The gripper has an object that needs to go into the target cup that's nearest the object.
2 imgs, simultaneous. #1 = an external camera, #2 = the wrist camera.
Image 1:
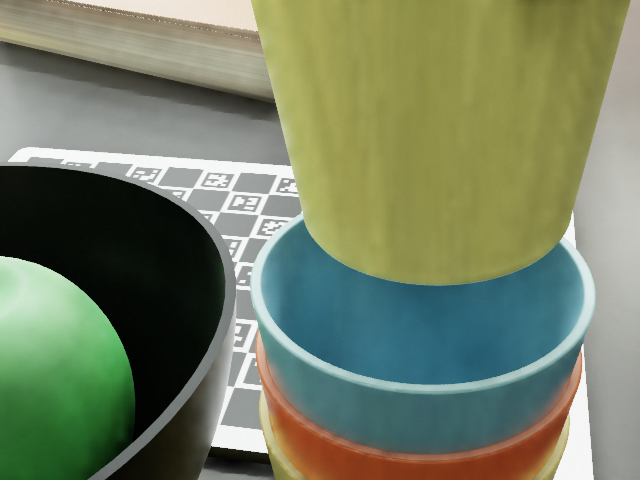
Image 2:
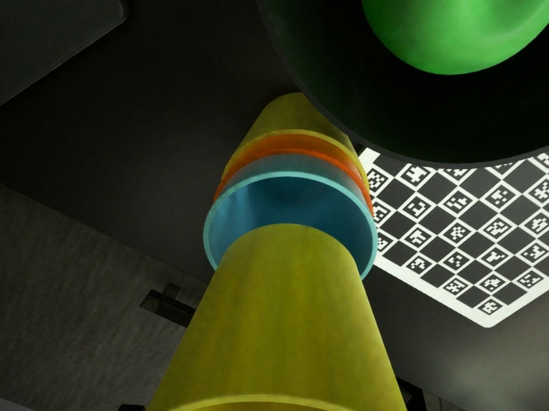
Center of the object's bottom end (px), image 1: (434, 210)
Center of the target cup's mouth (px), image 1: (419, 273)
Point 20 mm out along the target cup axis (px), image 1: (423, 199)
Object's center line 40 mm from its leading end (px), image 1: (436, 38)
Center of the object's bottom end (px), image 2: (288, 277)
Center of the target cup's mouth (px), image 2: (289, 247)
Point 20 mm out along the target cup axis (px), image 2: (286, 278)
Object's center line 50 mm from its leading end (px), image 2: (281, 383)
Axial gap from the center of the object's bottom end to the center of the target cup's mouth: 16.1 mm
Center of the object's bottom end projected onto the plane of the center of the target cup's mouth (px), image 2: (289, 252)
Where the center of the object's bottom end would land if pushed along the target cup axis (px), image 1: (431, 269)

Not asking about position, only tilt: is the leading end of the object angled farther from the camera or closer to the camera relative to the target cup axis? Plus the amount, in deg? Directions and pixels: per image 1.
Farther, 1 deg

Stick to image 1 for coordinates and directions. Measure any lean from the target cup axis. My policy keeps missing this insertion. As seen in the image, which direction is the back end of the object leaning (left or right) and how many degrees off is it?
Left, 2 degrees

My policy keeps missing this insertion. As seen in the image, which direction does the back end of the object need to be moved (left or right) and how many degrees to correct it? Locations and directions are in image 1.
Right, 2 degrees

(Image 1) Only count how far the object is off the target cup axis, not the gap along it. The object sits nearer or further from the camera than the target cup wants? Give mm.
Further, 1.9 mm.

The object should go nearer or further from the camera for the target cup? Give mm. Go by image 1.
Nearer, 1.9 mm.

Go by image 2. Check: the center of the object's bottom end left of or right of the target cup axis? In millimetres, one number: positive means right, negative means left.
0.5
